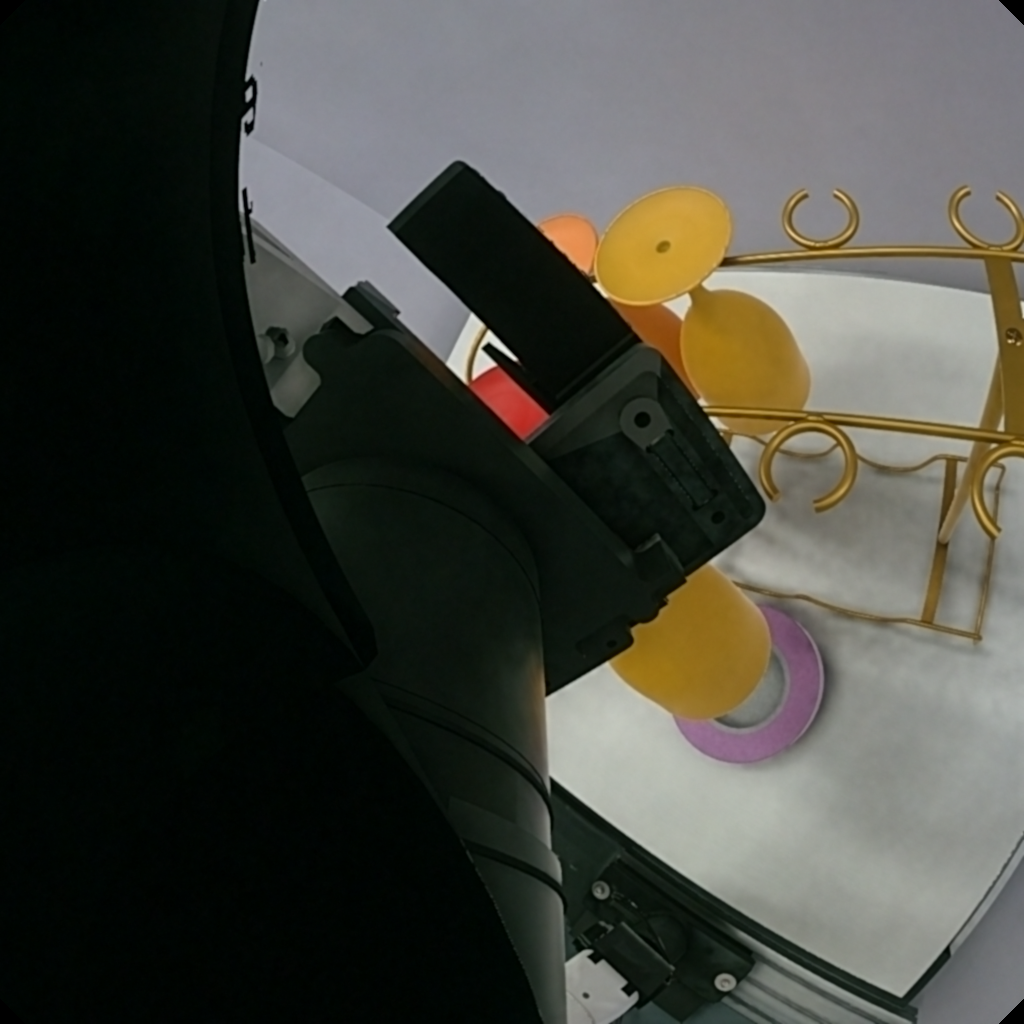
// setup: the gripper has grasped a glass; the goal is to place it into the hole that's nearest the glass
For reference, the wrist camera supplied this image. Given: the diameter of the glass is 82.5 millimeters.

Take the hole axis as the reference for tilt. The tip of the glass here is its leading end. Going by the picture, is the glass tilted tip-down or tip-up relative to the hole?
tip-down
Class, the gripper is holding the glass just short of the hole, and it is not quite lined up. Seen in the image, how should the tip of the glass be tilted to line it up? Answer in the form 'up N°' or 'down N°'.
up 16°
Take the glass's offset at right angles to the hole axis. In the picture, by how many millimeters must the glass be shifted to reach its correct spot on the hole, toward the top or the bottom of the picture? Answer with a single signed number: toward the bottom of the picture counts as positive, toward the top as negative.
+15.2 mm
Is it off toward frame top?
Yes
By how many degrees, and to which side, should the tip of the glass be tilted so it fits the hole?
4° to the left
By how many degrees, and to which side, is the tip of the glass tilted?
4° to the right
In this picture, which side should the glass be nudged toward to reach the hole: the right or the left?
It should be nudged toward the left.
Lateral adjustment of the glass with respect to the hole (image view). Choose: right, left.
Left
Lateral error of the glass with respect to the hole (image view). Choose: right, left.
Right
